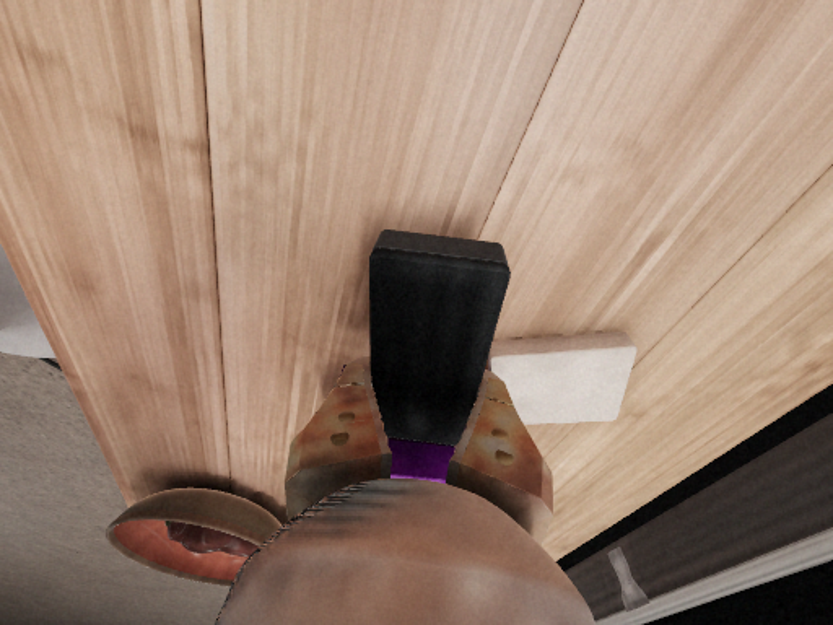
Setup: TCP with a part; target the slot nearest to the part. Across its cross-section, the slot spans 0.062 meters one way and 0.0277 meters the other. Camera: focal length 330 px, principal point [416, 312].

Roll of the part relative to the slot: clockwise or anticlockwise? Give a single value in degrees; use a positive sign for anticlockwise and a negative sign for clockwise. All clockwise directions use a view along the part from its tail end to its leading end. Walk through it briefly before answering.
Across its leading end, its midline runs from [376, 419] to [462, 429]
Matched to the slot, that would run from [376, 420] to [462, 429]
So it's rolled about 1° clockwise
So: -1
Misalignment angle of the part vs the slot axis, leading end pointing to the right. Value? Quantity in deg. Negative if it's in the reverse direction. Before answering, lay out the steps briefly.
Leading end at [419, 424]
50 mm back along its center line: [426, 373]
If it were straight, that would be at [427, 372]
The difference has a component of 0.8 px to the left
At about 1.71 px/mm, that's 0.8 / 1.71 = 0.5 mm
Its tail end leans asin(0.5 / 50) = 1° that way, so its leading end points to the right
So: 1
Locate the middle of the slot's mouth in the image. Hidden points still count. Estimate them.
[415, 424]
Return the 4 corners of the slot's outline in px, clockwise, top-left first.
[374, 403], [459, 413], [461, 447], [367, 437]
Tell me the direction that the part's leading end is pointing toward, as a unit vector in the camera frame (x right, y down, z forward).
[-0.08, 0.80, 0.60]
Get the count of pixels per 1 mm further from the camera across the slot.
1.2
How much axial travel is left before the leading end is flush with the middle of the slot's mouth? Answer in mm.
4.6 mm
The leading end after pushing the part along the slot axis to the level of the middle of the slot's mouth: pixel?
[418, 428]
